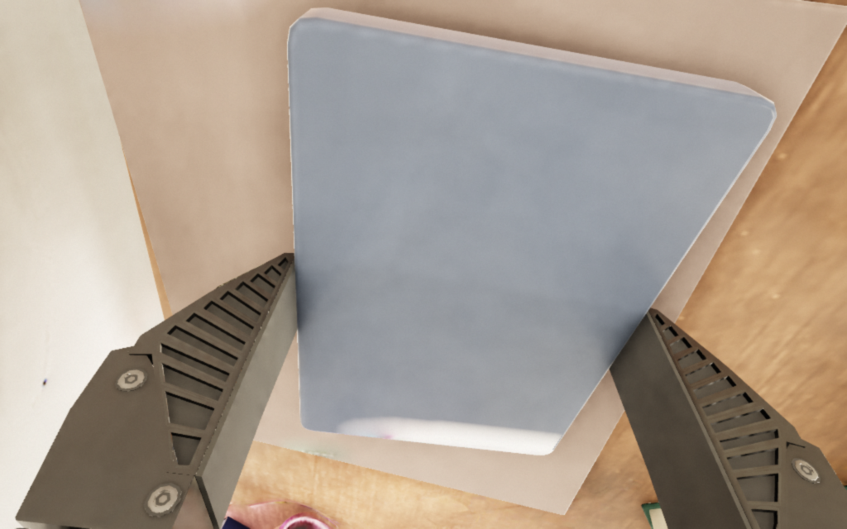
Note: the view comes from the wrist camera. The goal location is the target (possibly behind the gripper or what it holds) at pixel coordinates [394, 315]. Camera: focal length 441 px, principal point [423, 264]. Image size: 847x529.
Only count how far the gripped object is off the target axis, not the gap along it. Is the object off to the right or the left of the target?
It's off to the right.

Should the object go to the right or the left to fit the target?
It should go to the left.

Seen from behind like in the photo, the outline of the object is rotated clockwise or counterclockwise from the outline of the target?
clockwise

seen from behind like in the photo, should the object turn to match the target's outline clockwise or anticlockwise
anticlockwise

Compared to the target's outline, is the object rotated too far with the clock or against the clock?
with

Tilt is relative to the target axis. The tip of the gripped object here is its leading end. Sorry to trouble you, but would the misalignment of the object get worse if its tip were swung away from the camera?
No

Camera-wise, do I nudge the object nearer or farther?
farther

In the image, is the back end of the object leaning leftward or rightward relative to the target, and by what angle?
Rightward, 9°

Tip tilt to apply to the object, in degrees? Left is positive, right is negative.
-9°

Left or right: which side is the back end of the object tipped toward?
Right
